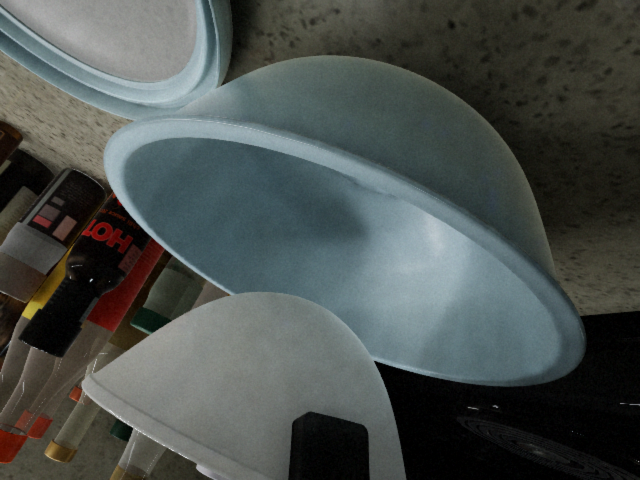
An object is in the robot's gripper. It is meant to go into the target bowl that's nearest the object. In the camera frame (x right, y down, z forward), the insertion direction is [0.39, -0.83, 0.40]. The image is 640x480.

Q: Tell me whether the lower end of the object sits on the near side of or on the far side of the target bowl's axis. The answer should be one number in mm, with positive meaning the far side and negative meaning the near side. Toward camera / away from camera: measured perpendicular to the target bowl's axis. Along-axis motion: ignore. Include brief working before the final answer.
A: Leading end at x=310, y=309, target bowl at x=318, y=288
Gap along the axis ≈ 5.8 mm
Pushed straight in, it lands at x=315, y=297
Its miss has a component of 9.8 px to the far side
Scale that way ≈ 0.67 px/mm
Offset = 9.8 / 0.67 = 14.6 mm
=> 14.6
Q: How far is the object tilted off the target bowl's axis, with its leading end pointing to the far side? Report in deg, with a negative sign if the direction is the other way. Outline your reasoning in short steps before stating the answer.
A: If it were straight, the object would be seen about 76° from end-on
It's seen about 76° from end-on
Its rear end leans 76 - 76 = 0°
=> 0
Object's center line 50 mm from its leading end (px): x=259, y=424
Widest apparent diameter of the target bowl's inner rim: 467 px
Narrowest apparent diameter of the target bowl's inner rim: 158 px
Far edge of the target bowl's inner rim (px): x=302, y=327
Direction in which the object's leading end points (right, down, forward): [0.39, -0.83, 0.40]
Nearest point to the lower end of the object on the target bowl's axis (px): x=313, y=300
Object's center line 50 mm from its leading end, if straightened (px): x=259, y=424
